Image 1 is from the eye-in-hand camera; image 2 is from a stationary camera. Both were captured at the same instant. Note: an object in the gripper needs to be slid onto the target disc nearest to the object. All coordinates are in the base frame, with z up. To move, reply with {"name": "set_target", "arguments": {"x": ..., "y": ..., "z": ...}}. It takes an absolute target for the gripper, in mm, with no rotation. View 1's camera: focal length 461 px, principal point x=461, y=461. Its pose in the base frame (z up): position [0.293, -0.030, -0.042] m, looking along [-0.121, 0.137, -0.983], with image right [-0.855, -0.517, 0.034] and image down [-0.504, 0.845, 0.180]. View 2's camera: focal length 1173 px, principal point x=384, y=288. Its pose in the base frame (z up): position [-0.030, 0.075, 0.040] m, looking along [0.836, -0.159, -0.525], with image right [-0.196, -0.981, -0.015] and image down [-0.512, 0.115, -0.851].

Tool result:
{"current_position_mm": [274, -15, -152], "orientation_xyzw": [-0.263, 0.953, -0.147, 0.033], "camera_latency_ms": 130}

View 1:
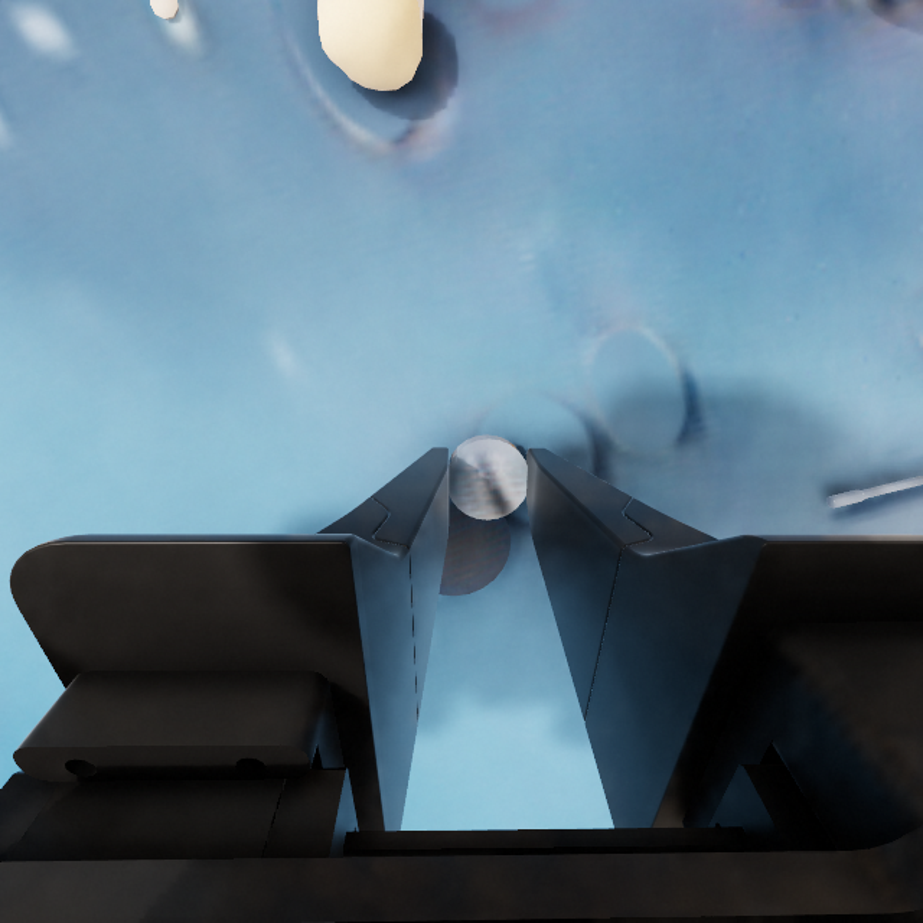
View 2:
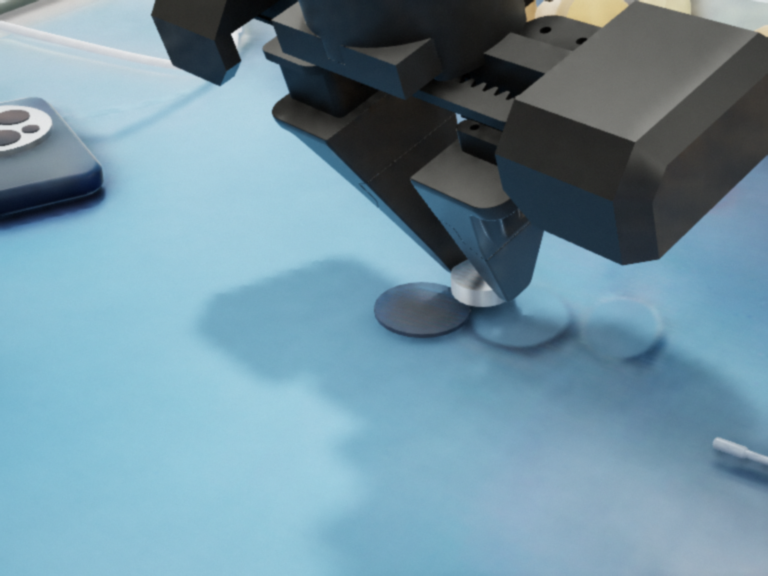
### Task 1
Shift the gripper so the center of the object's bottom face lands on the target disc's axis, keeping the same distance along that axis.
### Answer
{"name": "set_target", "arguments": {"x": 271, "y": 5, "z": -152}}
